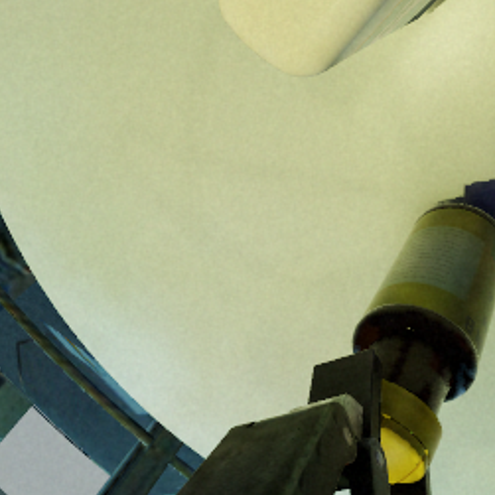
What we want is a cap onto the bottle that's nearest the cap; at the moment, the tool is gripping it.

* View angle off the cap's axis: 61.6°

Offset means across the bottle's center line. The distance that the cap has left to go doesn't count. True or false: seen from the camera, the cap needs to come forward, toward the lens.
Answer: False

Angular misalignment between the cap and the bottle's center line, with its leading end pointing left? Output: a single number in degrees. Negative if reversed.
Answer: -5.1
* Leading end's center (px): [388, 414]
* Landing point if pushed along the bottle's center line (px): [391, 407]
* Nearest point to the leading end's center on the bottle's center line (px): [387, 417]

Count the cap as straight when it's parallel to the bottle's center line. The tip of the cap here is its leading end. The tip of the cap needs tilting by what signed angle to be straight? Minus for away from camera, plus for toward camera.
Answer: -3.8°
